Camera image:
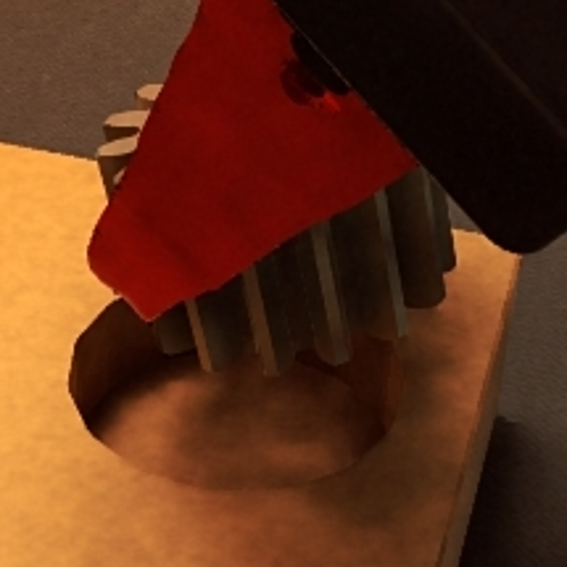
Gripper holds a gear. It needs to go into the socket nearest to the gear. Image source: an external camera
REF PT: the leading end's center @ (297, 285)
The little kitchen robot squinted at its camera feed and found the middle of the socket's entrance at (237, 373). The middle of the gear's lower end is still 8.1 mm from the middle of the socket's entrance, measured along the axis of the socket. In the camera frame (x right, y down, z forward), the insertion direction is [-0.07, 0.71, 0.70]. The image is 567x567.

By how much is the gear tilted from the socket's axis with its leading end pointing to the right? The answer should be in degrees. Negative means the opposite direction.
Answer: 12.9
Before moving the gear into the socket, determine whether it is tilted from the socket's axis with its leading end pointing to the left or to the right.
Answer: Right
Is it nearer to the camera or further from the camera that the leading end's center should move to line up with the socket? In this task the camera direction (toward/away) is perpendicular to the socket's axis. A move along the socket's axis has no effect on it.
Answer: Nearer
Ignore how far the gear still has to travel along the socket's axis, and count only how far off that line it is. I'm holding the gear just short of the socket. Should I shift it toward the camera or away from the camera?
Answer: I should shift it toward the camera.
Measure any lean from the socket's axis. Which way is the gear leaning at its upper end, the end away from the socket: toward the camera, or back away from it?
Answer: Back away from it
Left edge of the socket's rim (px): (68, 364)
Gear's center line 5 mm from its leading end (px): (290, 253)
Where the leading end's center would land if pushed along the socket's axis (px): (294, 331)
